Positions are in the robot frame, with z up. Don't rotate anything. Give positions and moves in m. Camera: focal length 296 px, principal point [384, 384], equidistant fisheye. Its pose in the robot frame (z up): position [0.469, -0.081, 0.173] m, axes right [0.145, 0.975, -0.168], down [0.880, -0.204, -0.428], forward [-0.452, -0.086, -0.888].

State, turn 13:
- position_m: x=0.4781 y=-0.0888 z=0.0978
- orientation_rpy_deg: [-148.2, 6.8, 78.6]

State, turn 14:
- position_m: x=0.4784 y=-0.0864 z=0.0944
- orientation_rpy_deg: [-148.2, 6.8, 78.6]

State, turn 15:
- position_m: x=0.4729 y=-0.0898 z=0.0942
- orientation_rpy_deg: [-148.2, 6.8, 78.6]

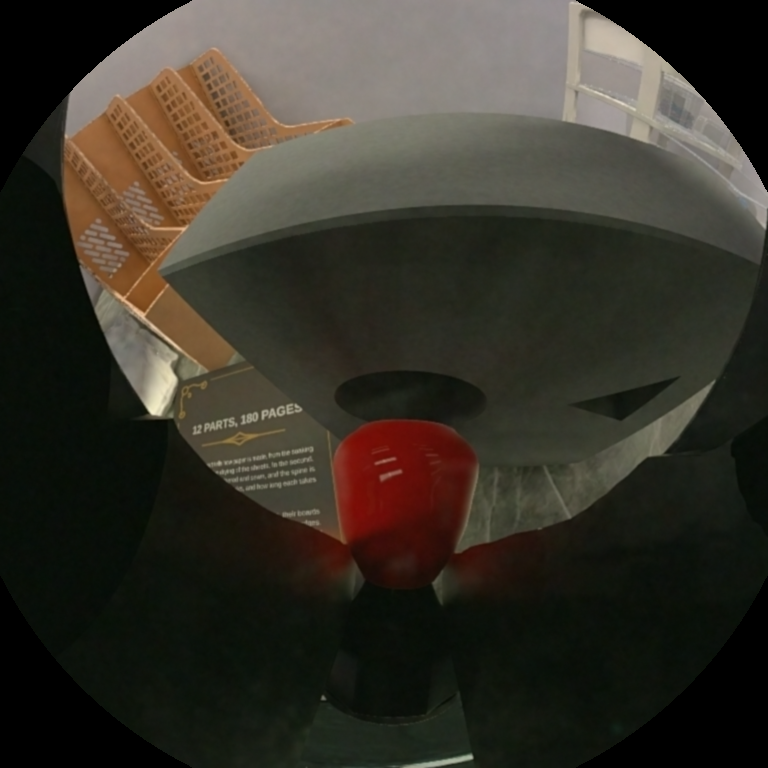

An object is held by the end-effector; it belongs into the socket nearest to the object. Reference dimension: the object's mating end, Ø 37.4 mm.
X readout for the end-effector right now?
0.4729 m
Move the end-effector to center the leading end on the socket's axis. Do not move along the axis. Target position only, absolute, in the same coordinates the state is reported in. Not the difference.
x=0.4731 y=-0.0891 z=0.0970
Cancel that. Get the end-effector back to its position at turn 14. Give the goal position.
x=0.4784 y=-0.0864 z=0.0944
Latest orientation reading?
[-148.2, 6.8, 78.6]
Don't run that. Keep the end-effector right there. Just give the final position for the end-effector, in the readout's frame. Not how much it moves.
x=0.4729 y=-0.0898 z=0.0942
